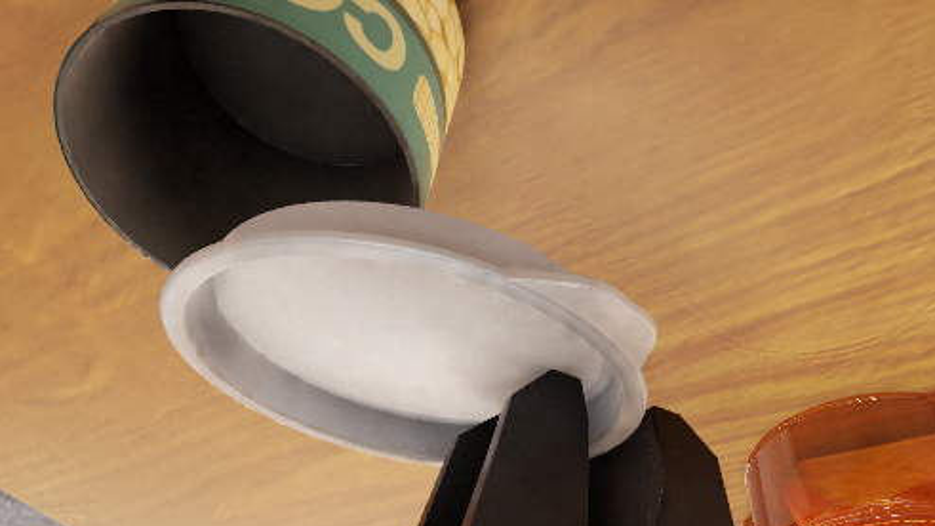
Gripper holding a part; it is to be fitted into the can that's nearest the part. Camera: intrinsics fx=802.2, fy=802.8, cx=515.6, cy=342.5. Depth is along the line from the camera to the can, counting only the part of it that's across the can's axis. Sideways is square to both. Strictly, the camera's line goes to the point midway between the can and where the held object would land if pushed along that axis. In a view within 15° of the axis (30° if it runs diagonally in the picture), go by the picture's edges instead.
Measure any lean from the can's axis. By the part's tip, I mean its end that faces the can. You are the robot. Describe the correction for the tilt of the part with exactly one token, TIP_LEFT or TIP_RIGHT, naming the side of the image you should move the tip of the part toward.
TIP_RIGHT
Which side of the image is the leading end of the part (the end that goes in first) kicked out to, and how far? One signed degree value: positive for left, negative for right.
3°
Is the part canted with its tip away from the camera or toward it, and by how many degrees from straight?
Tip toward the camera, 14°
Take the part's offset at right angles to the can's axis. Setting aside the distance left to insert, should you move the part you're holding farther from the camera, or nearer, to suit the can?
Farther
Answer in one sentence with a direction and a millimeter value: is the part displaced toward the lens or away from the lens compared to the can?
It is displaced 17.8 mm toward the lens.
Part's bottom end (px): (417, 331)
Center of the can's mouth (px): (242, 179)
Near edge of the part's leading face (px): (498, 229)
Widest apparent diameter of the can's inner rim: 378 px
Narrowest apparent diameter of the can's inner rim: 261 px
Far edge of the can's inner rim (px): (212, 288)
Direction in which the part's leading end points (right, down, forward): [0.15, -0.87, 0.47]
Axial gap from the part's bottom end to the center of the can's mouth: 34.9 mm
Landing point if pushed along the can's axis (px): (454, 187)
